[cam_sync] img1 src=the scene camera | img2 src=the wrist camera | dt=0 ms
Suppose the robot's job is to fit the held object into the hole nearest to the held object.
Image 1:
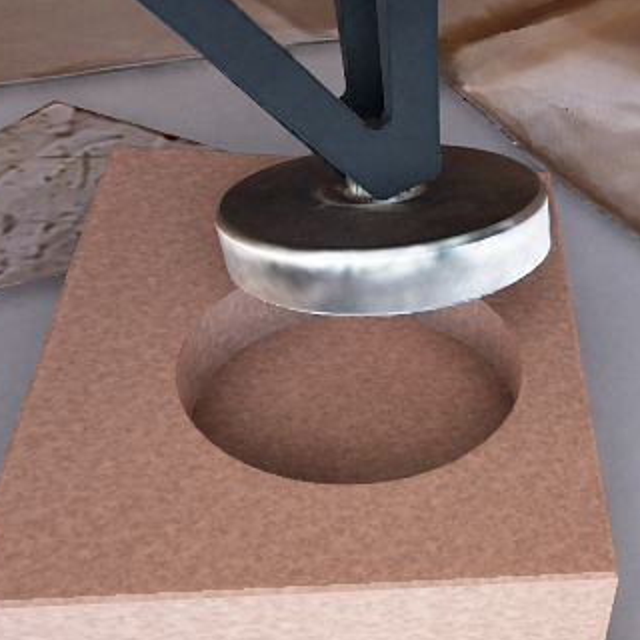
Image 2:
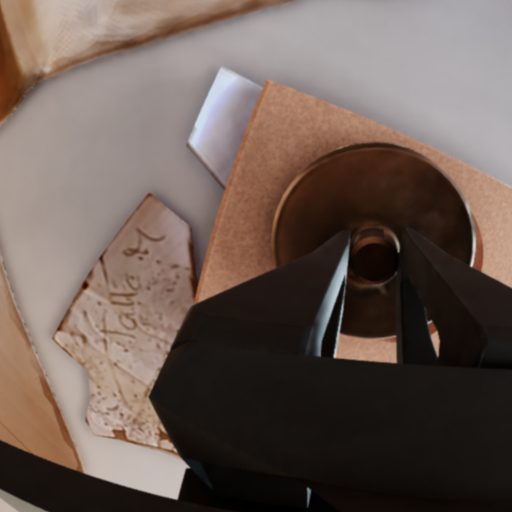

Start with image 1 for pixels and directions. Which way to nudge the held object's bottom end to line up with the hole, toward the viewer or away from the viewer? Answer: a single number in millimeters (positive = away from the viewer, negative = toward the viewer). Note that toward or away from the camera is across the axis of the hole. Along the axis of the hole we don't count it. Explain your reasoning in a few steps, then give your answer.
Image 1: leading end at x=395, y=250, hole at x=357, y=361
Image 2: leading end at x=373, y=237, hole at x=410, y=267
Let g be the gap along the axis, d the offset away from image 1's camera, and s the offset to the right in image 1
s ≈ 9.3 mm
In image 1 it looks 24.3 mm out along the axis: 0.74 g + 0.67 d - 0.02 s = 24.3
In image 2 it looks -17.0 mm out along the axis: 0.47 g - 0.82 d - 0.33 s = -17.0
Solving: g = 11.7 mm, d = 23.7 mm
Answer: -23.7

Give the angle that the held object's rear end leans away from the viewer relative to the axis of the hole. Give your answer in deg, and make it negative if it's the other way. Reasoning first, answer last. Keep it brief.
Leading end at x=395, y=250
10 mm back along its center line: x=388, y=207
If it were straight, that would be at x=394, y=212
The difference has a component of 6.8 px away from the viewer
At about 2.69 px/mm, that's 6.8 / 2.69 = 2.5 mm
Its rear end leans asin(2.5 / 10) = 14° that way, so its leading end points toward the viewer
Answer: 14

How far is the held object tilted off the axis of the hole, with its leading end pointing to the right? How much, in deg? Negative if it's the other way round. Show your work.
Leading end at x=395, y=250
10 mm back along its center line: x=388, y=207
If it were straight, that would be at x=394, y=212
The difference has a component of 5.4 px to the left
At about 4.83 px/mm, that's 5.4 / 4.83 = 1.1 mm
Its rear end leans asin(1.1 / 10) = 6° that way, so its leading end points to the right
Answer: 6
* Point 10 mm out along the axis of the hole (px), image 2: x=420, y=274
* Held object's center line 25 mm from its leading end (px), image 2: x=374, y=259
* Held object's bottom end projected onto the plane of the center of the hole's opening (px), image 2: x=365, y=230
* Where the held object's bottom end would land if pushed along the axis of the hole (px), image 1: x=397, y=291

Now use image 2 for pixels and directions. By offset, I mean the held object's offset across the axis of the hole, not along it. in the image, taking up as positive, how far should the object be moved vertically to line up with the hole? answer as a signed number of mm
-16.8 mm
